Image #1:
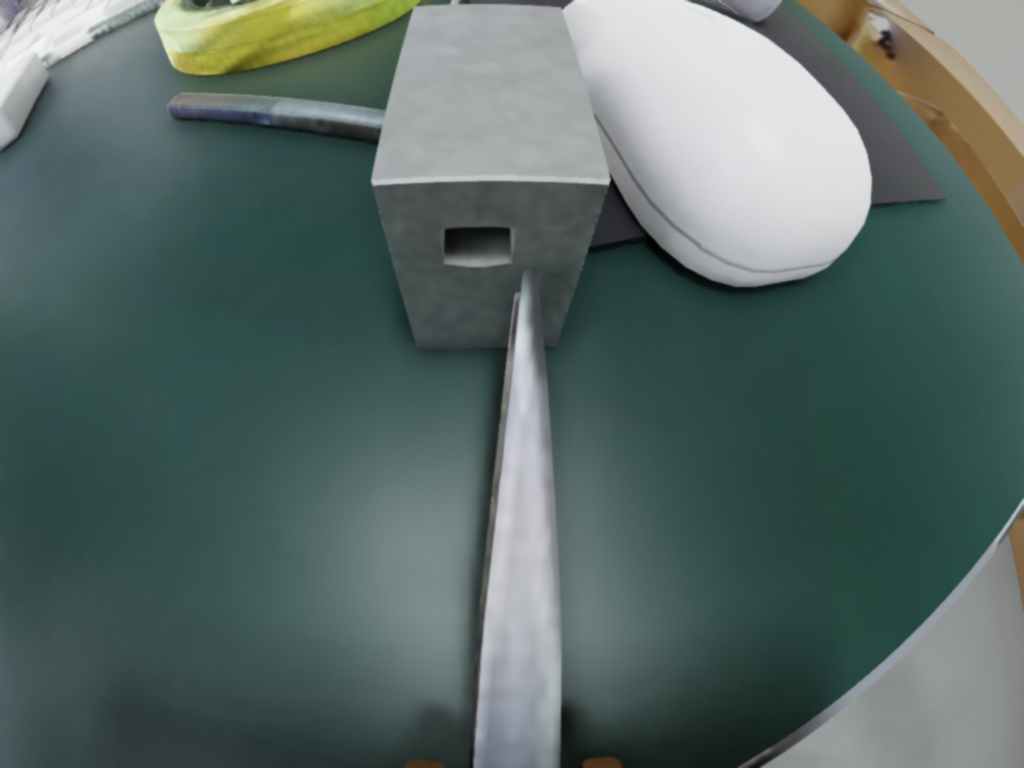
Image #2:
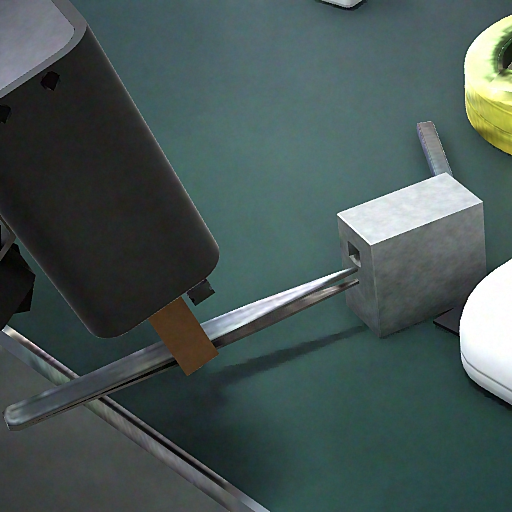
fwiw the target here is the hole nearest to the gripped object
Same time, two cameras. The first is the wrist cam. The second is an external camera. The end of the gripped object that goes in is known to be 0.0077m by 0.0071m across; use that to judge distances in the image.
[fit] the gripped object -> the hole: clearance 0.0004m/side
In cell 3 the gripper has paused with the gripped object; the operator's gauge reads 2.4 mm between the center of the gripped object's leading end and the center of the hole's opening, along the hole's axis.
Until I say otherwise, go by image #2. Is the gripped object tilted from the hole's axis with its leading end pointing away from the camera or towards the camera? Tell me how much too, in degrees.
6° towards
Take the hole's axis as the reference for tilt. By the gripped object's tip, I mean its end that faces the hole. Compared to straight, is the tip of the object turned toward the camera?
Yes
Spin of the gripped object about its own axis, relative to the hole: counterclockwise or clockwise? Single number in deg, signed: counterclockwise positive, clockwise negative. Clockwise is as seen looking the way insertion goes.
-6
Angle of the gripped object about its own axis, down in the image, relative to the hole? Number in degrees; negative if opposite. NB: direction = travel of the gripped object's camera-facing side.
6
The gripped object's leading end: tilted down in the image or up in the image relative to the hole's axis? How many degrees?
1° up
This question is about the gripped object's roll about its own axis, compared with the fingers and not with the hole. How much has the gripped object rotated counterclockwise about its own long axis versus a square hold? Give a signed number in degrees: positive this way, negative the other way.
-7
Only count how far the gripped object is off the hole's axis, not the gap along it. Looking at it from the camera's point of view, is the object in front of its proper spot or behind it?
front
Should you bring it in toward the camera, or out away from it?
Out away from it
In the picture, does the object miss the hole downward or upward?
It misses downward in the picture.
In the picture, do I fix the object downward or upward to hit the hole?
Fix it upward in the picture.
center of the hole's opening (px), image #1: (477, 248)
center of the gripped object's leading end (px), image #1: (525, 283)
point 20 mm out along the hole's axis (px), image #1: (480, 409)
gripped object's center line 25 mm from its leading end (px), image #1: (521, 488)
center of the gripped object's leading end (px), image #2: (357, 274)
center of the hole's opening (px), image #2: (354, 254)
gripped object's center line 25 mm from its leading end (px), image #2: (293, 301)
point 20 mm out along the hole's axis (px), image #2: (304, 273)
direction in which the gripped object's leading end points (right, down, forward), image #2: [0.90, -0.37, 0.22]
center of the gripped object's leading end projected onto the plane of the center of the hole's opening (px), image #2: (363, 272)
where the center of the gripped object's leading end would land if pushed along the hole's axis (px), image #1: (524, 268)
